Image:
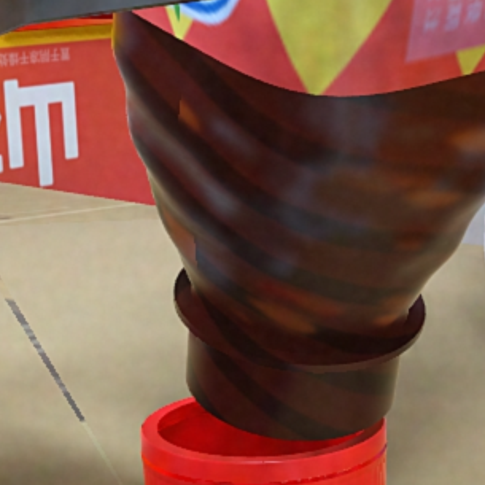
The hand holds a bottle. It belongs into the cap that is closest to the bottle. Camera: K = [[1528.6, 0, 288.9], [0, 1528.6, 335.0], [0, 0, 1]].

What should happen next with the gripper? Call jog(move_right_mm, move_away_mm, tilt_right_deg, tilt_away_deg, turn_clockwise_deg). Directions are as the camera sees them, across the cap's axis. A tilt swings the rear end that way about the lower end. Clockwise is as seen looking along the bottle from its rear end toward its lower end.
jog(-4.7, 0.8, -7, 17, 0)
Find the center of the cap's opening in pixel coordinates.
[263, 422]
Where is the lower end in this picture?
[290, 379]
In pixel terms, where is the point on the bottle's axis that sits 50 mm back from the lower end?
[323, 88]
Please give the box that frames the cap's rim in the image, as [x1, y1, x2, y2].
[156, 391, 369, 457]
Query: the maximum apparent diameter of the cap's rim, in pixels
213 px
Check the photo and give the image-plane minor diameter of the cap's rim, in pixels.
65 px
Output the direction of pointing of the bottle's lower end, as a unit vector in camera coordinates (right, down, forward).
[-0.09, 0.85, 0.52]
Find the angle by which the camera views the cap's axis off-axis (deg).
72°
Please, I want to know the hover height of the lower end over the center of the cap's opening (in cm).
0.73 cm
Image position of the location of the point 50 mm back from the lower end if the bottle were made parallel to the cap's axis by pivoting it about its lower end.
[281, 64]
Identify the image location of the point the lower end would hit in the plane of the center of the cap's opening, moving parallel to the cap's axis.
[292, 422]
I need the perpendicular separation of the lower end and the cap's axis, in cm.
0.47 cm
